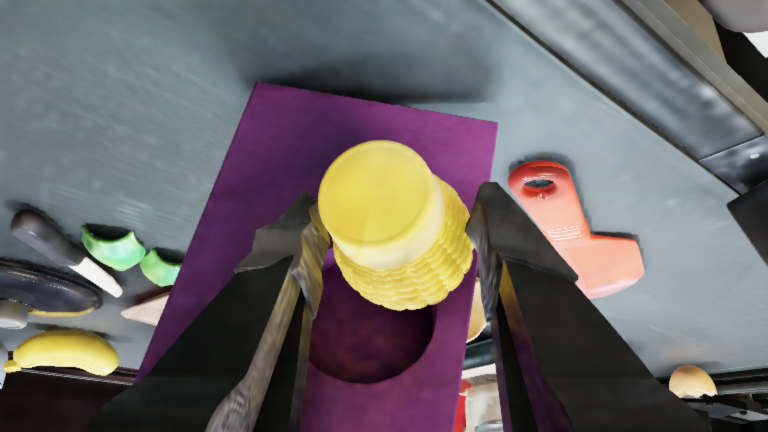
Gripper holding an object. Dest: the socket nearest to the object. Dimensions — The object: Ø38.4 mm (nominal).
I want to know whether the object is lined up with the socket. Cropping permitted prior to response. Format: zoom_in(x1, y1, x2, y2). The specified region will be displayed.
zoom_in(240, 40, 620, 420)
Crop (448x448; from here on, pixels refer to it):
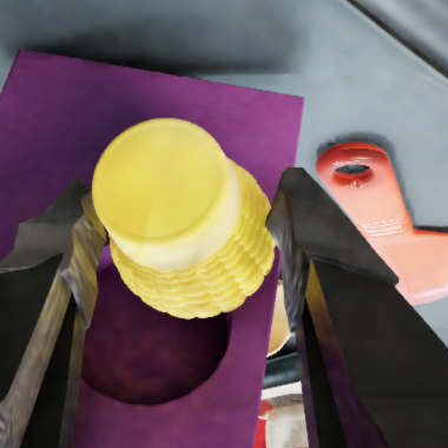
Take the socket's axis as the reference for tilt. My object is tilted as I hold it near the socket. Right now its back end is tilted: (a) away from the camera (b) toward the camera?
b
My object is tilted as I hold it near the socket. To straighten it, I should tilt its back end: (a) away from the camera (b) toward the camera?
a
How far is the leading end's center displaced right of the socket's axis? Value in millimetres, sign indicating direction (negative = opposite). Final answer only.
12.3
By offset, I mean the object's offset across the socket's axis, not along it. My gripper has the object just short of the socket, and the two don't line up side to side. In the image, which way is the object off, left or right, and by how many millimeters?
Right, 12.3 mm
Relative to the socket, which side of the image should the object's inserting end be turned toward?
Left
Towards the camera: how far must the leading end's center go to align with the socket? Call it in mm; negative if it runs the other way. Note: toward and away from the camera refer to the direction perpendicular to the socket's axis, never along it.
16.8
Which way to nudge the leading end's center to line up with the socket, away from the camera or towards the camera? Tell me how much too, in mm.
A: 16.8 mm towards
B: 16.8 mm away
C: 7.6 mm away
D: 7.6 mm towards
A
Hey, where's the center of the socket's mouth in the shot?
(145, 315)
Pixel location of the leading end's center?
(197, 241)
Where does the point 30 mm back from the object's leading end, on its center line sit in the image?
(169, 196)
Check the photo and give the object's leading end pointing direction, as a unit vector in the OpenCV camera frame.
[0.23, 0.34, 0.91]
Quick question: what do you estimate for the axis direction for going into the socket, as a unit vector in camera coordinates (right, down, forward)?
[0.00, 0.44, 0.90]
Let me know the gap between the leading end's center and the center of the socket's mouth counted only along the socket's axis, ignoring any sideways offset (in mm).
6.1 mm
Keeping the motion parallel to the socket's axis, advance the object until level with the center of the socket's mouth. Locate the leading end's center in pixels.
(196, 250)
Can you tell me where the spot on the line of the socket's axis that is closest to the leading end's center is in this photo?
(145, 308)
